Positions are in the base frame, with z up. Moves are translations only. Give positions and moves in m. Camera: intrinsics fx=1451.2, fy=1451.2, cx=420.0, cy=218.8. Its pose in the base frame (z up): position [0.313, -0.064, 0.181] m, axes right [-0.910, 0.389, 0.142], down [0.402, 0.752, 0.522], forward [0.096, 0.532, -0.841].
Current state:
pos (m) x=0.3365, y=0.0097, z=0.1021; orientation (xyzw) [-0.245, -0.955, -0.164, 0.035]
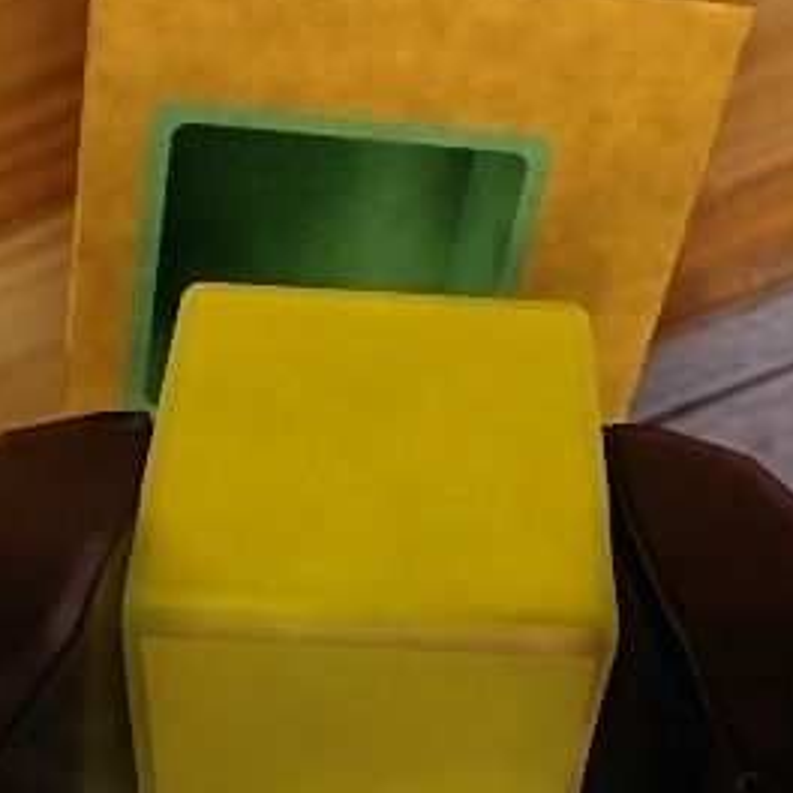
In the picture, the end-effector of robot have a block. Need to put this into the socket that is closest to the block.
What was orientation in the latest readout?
[-0.245, -0.955, -0.164, 0.035]
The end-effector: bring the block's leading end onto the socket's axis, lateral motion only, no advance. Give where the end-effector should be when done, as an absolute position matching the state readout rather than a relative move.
x=0.3392, y=0.0109, z=0.1021
